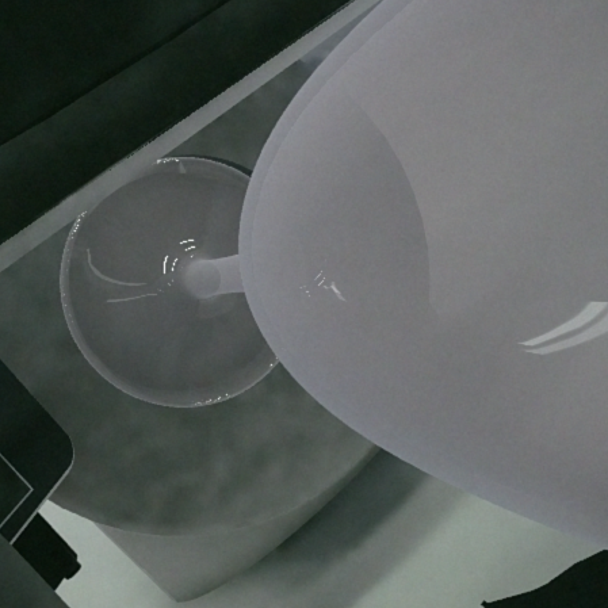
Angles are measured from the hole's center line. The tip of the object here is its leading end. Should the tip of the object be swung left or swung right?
It should be swung right.
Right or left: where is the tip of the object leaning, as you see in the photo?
left
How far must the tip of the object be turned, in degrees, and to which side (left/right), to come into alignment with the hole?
4.1 degrees, right
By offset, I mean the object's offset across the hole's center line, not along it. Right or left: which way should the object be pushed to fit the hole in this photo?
It should be pushed to the right.
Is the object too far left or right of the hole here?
left
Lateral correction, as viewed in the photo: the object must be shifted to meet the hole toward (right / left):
Right
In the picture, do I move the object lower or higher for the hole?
Move it higher in the picture.
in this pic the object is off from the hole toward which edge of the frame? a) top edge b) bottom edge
b
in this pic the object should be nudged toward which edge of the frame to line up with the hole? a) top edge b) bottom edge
a
